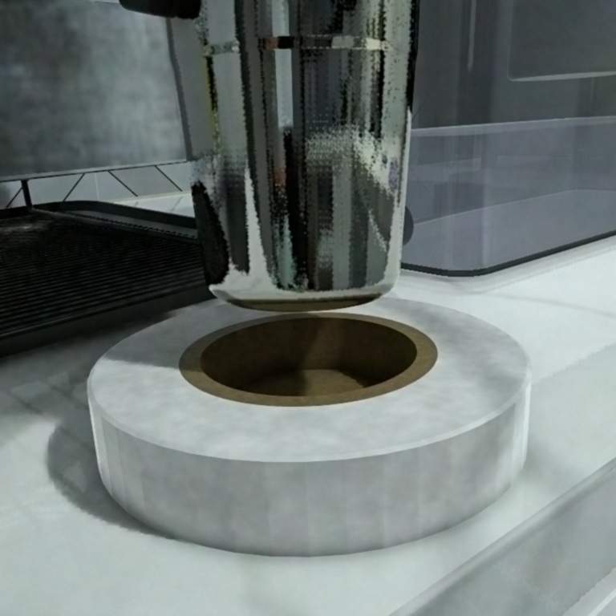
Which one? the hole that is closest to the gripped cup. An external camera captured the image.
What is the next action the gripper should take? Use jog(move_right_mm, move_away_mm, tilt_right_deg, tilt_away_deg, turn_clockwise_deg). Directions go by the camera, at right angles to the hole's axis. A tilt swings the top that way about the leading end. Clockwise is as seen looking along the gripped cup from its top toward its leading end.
jog(0.7, -4.6, -1, -5, 0)
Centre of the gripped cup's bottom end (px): [303, 296]
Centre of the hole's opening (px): [308, 350]
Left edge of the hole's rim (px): [199, 355]
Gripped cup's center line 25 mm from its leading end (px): [300, 206]
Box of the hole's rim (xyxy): [200, 317, 416, 395]
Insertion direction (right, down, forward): [0.04, 0.96, 0.29]
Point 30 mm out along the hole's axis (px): [303, 245]
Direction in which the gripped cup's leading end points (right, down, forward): [0.03, 0.98, 0.21]
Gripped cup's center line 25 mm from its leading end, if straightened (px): [299, 207]
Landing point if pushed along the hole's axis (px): [305, 345]
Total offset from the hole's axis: 4.7 mm
